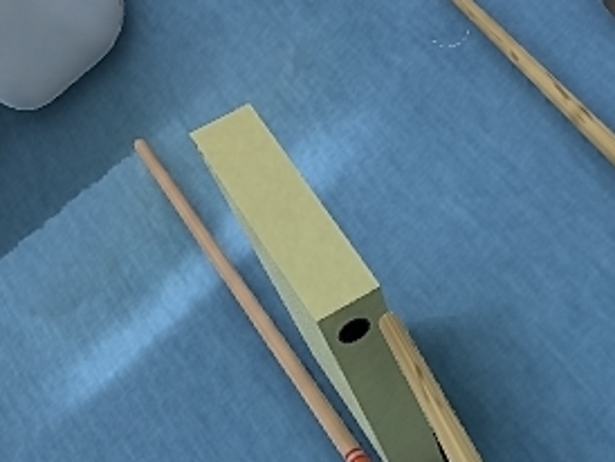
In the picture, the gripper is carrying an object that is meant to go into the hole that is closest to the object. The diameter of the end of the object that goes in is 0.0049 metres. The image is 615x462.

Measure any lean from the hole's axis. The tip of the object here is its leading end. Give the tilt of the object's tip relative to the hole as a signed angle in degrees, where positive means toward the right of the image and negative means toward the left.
+5.2°
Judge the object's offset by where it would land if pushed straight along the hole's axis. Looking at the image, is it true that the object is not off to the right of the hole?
No
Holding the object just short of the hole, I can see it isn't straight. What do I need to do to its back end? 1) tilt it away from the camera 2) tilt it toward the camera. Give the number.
1
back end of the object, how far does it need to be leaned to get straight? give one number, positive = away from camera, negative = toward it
+8.1°
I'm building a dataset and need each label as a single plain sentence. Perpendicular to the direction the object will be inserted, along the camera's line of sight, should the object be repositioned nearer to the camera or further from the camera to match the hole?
It should be repositioned further from the camera.
